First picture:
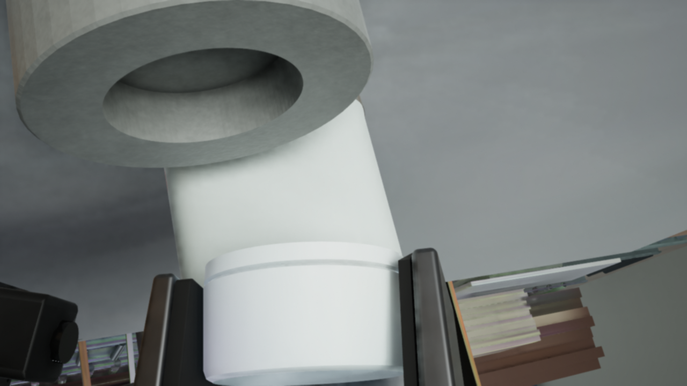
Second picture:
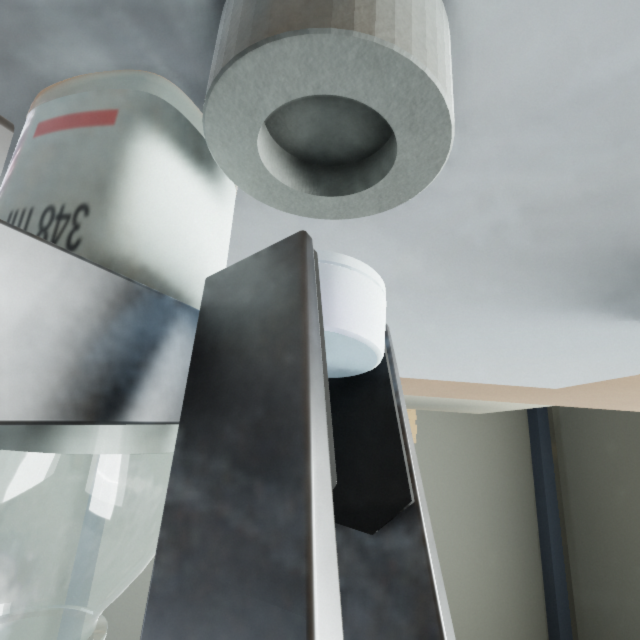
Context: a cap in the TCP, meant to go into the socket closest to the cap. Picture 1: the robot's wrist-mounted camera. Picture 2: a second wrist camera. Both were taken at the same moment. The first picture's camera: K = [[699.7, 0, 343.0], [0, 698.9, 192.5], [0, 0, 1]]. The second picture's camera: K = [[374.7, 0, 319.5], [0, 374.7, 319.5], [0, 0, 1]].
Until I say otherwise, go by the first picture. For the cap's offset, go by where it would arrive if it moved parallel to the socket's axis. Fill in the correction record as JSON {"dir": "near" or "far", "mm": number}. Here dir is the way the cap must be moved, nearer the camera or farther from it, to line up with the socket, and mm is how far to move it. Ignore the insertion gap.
{"dir": "near", "mm": 3}
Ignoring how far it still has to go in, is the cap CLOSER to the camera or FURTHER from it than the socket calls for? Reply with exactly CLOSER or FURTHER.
FURTHER
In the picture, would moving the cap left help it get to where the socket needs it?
Yes
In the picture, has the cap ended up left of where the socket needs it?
No
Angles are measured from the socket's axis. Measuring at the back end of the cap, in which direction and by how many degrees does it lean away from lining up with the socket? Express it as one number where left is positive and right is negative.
+10.0°
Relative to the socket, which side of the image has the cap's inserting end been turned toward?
Right
